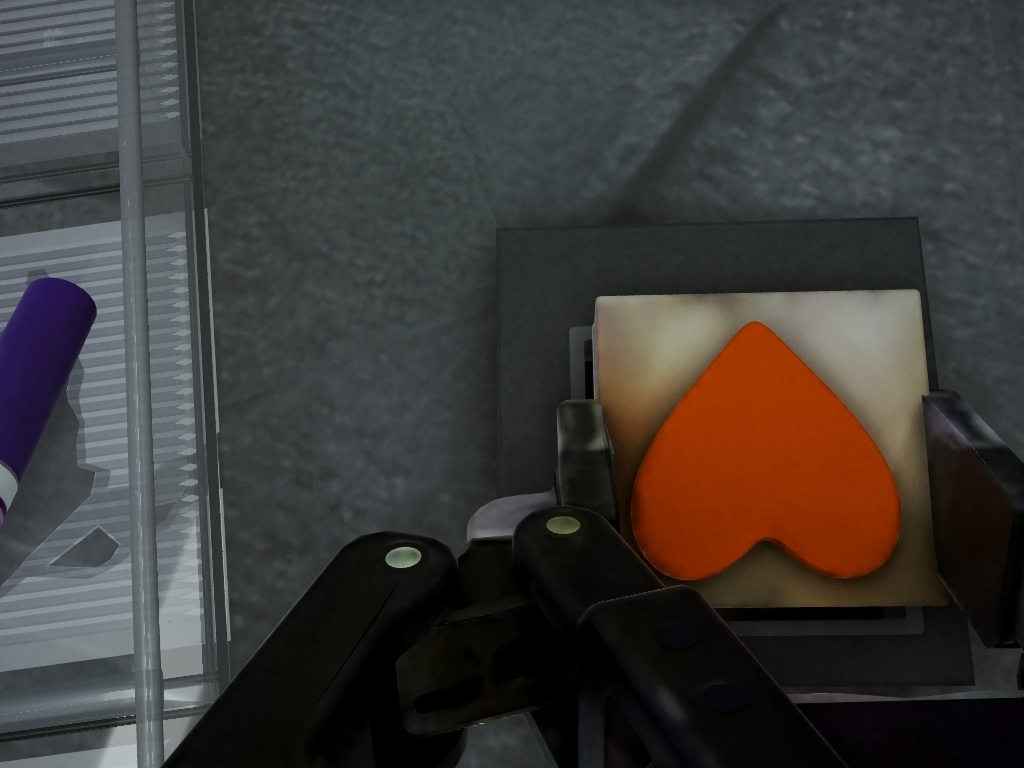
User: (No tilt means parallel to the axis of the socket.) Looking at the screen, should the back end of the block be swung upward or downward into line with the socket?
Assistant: upward

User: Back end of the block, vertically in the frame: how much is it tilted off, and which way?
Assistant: 4°, down

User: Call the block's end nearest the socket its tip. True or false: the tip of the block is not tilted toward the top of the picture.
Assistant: False

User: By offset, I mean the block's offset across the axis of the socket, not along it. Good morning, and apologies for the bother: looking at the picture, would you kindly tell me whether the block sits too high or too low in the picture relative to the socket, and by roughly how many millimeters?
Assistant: Too high, by 0.7 mm
